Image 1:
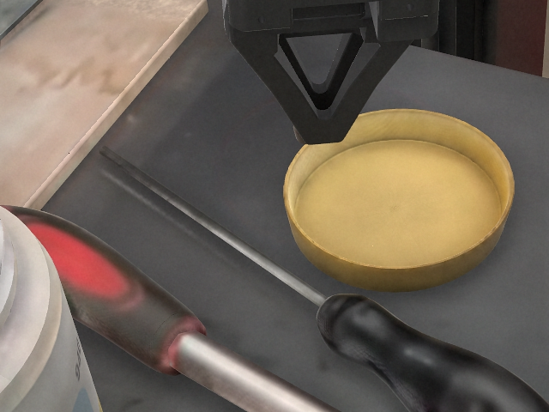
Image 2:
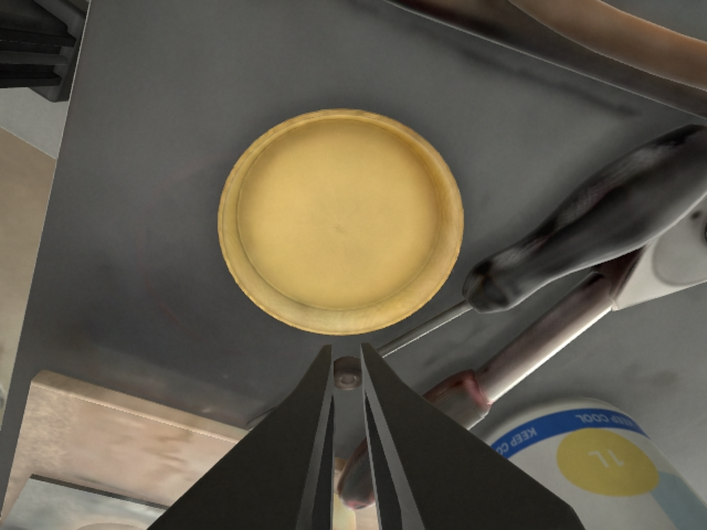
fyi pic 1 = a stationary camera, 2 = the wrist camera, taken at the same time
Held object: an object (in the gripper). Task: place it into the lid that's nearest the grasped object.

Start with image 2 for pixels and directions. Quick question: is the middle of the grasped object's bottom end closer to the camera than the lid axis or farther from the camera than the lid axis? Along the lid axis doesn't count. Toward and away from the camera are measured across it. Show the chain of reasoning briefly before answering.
Image 2: leading end at (347,365), lid at (343,241)
Image 1: leading end at (311,134), lid at (397,183)
Let g be the gap along the axis, d the offset away from image 2's camera, and s the offset to the right in image 2
s ≈ -0.8 mm
In image 2 it looks 42.7 mm out along the axis: 0.42 g + 0.91 d + 0.01 s = 42.7
In image 1 it looks 19.9 mm out along the axis: 0.72 g - 0.1 d - 0.69 s = 19.9
Solving: g = 31.4 mm, d = 32.4 mm
Answer: farther

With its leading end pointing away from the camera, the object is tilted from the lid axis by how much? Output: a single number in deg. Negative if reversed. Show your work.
If it were straight, the object would be seen about 45° from end-on
It's seen about 53° from end-on
Its tail end leans 53 - 45 = 8° farther from the camera, so its leading end points closer to the camera
Answer: -8
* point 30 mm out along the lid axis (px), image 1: (395,127)
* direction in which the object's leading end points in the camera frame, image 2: [-0.06, -0.60, 0.80]
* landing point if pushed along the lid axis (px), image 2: (344,311)
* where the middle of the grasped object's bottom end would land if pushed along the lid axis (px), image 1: (316,193)

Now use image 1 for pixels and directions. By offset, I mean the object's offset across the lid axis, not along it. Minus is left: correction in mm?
32.4 mm

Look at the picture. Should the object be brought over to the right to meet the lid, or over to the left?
right

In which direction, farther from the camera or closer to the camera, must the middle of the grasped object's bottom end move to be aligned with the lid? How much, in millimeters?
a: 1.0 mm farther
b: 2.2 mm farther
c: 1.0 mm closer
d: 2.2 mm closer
b

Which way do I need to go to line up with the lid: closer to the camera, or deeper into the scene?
Deeper into the scene.
